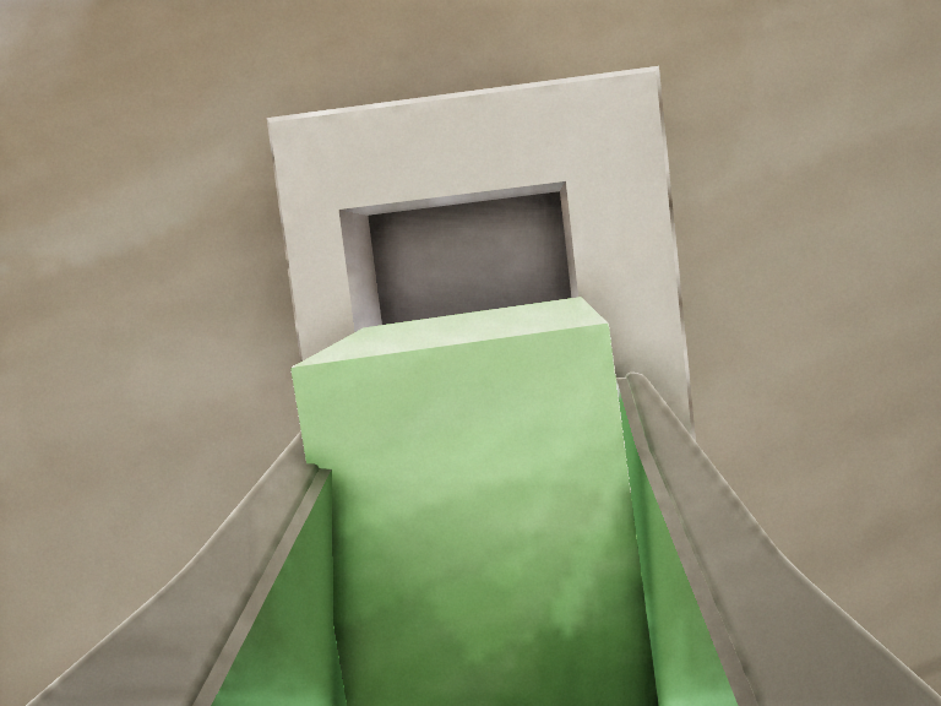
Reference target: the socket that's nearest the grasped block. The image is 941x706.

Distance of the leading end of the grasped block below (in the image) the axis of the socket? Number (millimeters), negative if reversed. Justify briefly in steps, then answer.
Leading end at x=494, y=472, socket at x=471, y=360
Gap along the axis ≈ 3.5 mm
Pushed straight in, it lands at x=495, y=465
Its miss has a component of 104.5 px toward the bottom of the picture
Scale that way ≈ 8.1 px/mm
Offset = 104.5 / 8.1 = 12.9 mm
=> 12.9

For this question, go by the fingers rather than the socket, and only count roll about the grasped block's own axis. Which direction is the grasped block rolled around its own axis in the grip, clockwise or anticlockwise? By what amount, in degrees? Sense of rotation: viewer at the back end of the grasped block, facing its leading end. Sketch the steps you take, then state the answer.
Across its leading end, its midline runs from x=387, y=486 to x=603, y=457
Square in the fingers, that would run from x=386, y=475 to x=603, y=469
So it's rolled about 6° anticlockwise
=> 6° anticlockwise

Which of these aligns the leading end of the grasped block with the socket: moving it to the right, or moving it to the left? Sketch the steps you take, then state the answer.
Leading end at x=494, y=472, socket at x=471, y=360
Gap along the axis ≈ 3.5 mm
Pushed straight in, it lands at x=495, y=465
Its miss has a component of 24.5 px to the right
Scale that way ≈ 8.19 px/mm
Offset = 24.5 / 8.19 = 3.0 mm
=> Left

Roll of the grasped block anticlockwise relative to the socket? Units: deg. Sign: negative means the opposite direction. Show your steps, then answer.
Across its leading end, its midline runs from x=387, y=486 to x=603, y=457
Matched to the socket, that would run from x=387, y=483 to x=603, y=460
So it's rolled about 1° anticlockwise
=> 1

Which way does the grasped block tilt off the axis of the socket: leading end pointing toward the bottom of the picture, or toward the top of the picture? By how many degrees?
0°

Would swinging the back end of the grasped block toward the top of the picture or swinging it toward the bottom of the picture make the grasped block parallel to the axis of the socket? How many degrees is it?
0°
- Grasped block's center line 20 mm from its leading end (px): x=488, y=519
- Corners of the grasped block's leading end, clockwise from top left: x=362, y=327, x=581, y=296, x=623, y=613, x=412, y=639
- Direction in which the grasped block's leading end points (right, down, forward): [0.05, -0.11, 0.99]
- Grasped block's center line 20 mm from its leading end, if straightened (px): x=487, y=518
